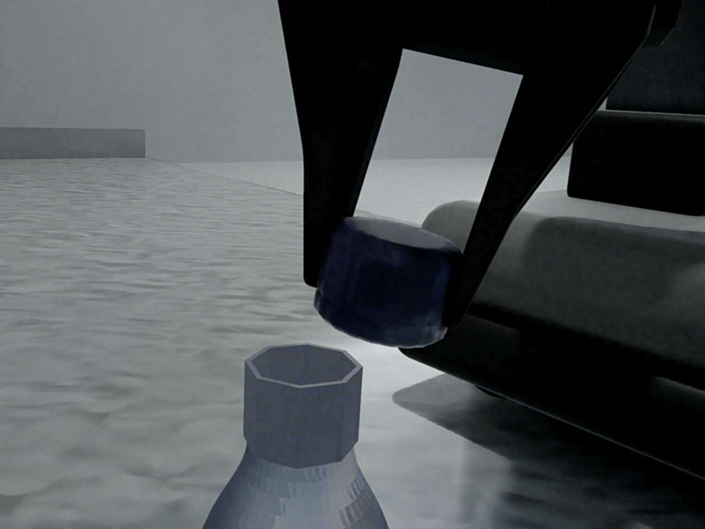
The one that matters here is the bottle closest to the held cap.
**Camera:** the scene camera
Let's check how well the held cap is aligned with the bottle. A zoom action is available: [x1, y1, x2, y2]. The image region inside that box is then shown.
[200, 129, 600, 529]
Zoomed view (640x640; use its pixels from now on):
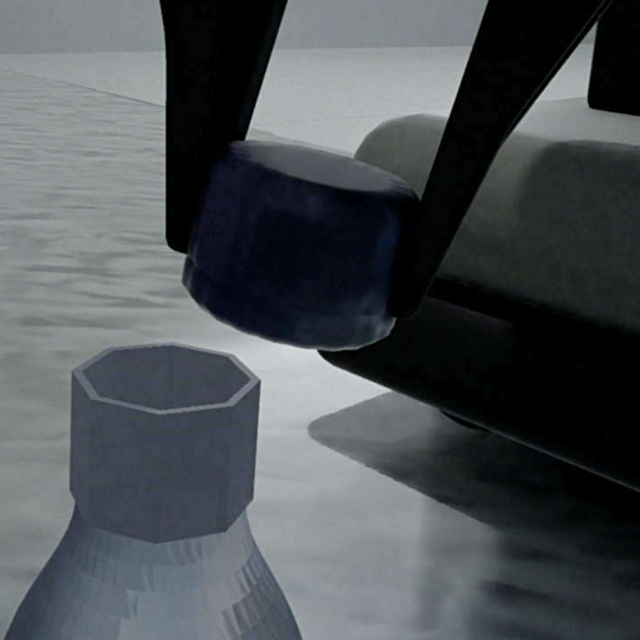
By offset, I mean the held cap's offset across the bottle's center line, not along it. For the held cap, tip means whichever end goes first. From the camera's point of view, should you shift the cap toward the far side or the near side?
The near side
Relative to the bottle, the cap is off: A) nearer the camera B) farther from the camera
B
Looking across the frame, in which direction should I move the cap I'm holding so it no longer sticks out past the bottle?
To the left.
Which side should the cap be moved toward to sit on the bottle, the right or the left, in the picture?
left
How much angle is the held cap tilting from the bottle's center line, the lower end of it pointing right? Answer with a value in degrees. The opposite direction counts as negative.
-9
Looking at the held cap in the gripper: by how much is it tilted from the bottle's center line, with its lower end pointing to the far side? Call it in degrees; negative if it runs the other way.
1
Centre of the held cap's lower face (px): (284, 310)
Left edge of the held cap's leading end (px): (181, 289)
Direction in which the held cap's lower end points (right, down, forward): [-0.22, 0.94, 0.25]
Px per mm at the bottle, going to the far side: 2.5
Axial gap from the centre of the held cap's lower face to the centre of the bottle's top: 9.9 mm
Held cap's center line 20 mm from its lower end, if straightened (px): (292, 188)
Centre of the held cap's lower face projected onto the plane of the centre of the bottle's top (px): (280, 368)
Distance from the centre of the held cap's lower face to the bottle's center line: 18.9 mm
